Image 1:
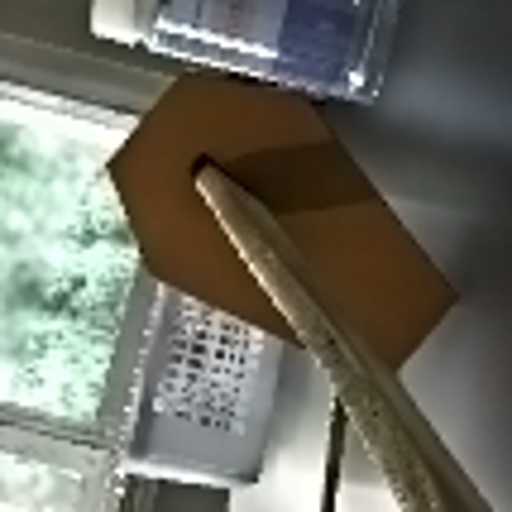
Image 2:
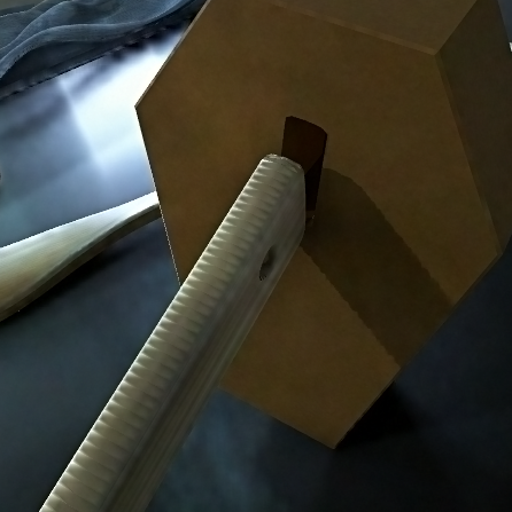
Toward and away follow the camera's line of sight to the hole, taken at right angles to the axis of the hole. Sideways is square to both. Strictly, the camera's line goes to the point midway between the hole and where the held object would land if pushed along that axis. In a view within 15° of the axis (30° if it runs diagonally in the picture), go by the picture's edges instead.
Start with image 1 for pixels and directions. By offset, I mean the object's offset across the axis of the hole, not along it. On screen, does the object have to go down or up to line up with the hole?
Up
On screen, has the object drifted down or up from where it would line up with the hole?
Down
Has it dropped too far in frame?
Yes
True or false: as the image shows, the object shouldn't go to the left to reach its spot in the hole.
False
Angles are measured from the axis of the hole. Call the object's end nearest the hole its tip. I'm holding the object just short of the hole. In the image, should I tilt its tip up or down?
Down
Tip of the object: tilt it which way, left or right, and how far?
11° to the right
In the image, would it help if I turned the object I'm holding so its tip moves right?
Yes
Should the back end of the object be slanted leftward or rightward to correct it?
It should be slanted leftward.
